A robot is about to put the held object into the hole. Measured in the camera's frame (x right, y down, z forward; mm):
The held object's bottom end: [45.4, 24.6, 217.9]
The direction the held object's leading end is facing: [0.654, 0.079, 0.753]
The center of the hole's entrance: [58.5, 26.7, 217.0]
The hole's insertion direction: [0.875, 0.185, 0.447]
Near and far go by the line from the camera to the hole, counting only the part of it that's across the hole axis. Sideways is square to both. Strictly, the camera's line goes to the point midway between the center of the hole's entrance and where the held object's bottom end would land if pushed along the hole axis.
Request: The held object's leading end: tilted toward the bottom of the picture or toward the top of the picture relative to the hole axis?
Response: Up

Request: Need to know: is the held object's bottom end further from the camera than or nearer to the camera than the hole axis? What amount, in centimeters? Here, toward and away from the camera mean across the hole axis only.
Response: 0.68 cm further

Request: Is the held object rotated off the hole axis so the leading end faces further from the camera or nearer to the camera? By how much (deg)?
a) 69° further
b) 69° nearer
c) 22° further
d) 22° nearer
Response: c
